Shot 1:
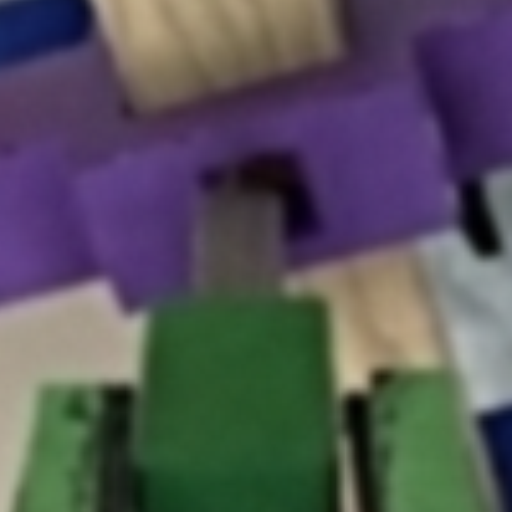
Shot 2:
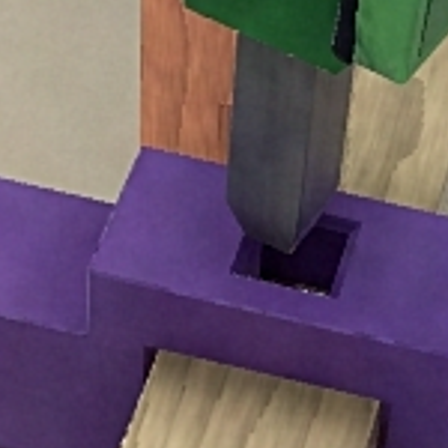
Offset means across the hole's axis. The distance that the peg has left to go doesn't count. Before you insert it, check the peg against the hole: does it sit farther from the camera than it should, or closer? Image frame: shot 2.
Farther
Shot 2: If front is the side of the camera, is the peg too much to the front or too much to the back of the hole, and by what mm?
Too much to the back, 1.0 mm.
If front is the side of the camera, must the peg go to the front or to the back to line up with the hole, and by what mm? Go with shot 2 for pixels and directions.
To the front, 1.0 mm.
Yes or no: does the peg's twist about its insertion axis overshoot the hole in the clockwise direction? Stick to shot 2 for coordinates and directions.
Yes
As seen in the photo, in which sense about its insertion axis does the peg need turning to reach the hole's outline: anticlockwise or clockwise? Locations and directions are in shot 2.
anticlockwise
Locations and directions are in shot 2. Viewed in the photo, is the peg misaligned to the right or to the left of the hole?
Left
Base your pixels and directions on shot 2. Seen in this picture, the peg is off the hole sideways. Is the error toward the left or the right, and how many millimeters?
Toward the left, 1.8 mm
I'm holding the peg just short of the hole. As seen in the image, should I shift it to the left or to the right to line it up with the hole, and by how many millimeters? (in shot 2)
To the right, 1.8 mm
